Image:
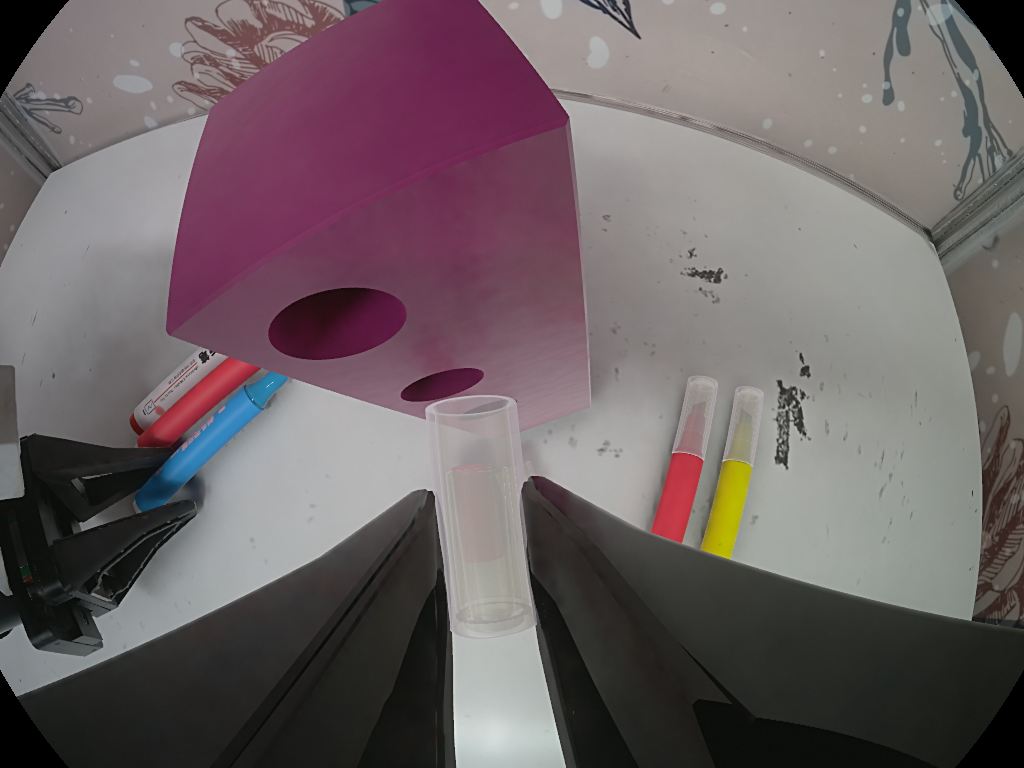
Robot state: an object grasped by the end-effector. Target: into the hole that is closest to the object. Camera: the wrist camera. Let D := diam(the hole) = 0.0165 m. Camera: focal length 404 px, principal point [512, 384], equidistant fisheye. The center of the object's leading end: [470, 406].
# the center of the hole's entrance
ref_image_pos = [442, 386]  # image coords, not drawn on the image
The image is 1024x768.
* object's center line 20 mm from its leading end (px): [482, 527]
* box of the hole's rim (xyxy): [400, 368, 483, 401]
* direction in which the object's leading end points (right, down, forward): [-0.11, -0.96, 0.26]
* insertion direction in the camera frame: [-0.30, -0.92, 0.25]
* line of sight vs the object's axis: 78°
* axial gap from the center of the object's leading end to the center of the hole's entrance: 7.3 mm
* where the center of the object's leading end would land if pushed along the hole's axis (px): [459, 366]
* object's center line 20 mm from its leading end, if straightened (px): [507, 523]

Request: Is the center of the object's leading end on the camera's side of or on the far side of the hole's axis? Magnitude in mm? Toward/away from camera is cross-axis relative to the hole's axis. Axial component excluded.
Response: 8.5 mm to the camera's side

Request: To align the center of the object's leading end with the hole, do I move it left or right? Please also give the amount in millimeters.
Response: 3.8 mm left

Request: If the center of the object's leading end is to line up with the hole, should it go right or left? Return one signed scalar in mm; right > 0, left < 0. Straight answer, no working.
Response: -3.8

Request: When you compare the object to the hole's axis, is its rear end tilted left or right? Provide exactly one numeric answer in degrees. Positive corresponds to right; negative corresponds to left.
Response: -11

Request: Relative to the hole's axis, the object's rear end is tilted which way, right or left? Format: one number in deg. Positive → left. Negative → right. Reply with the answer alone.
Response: 11
